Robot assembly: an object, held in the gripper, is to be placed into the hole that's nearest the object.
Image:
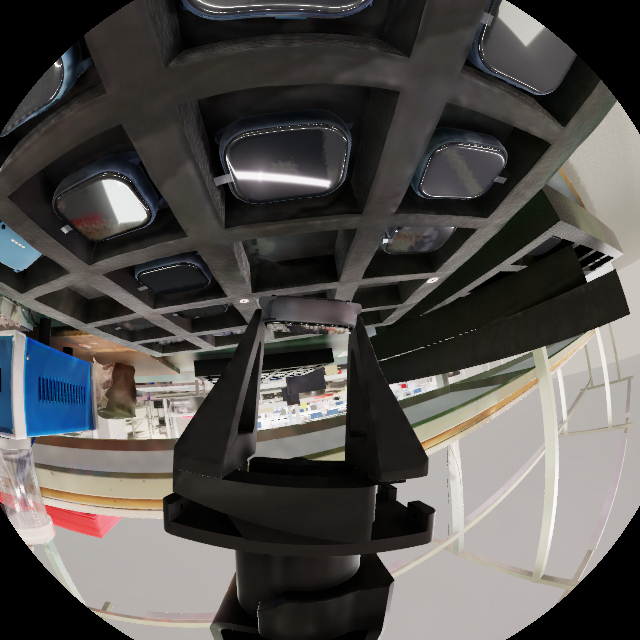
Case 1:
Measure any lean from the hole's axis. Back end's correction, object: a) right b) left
a

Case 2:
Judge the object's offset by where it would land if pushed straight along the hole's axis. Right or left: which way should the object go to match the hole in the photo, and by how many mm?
Left, 4.4 mm

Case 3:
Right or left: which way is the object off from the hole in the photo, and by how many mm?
Right, 4.4 mm

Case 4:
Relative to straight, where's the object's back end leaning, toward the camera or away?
It's leaning away from the camera.

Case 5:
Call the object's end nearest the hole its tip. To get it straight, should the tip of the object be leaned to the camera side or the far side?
Lean it 6° to the far side.
